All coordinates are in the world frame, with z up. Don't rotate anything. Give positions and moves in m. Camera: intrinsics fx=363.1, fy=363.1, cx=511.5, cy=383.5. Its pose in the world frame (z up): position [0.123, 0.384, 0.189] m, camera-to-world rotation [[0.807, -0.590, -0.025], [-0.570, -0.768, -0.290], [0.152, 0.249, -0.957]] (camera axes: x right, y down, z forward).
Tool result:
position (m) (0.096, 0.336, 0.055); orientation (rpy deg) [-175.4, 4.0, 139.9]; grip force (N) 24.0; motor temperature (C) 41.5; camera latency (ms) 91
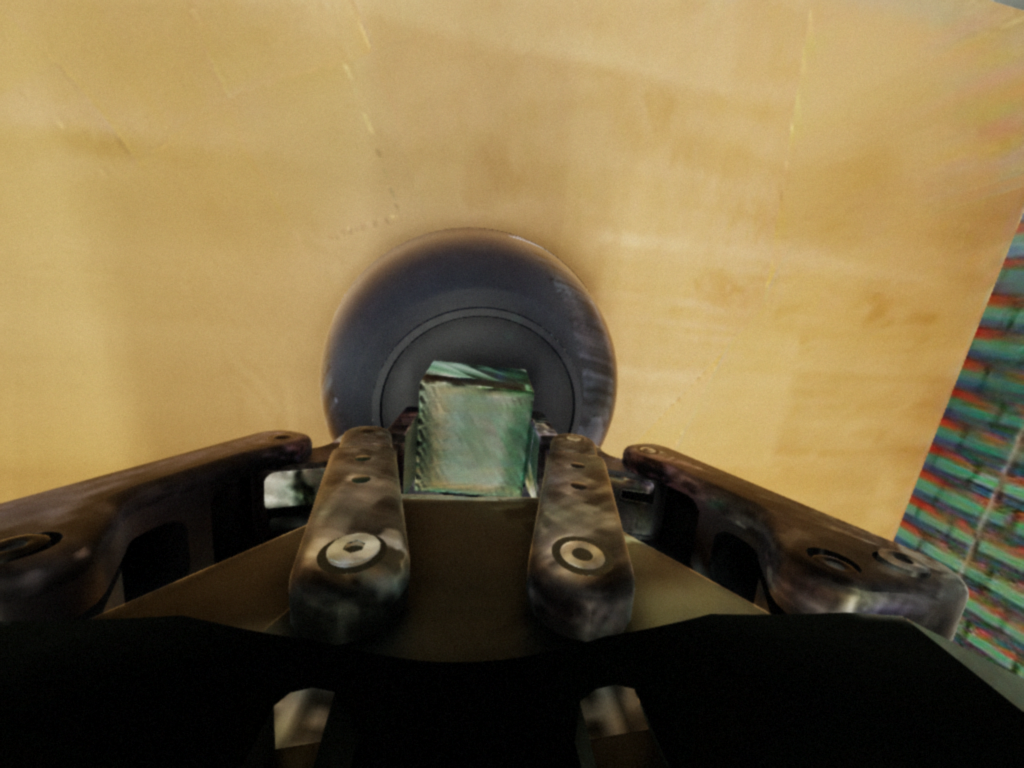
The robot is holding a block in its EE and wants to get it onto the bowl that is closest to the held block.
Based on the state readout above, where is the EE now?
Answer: (0.096, 0.336, 0.055)
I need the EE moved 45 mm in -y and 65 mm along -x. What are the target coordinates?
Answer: (0.031, 0.291, 0.055)
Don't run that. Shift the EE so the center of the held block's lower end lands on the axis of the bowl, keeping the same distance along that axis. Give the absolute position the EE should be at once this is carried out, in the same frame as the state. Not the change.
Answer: (0.097, 0.331, 0.055)
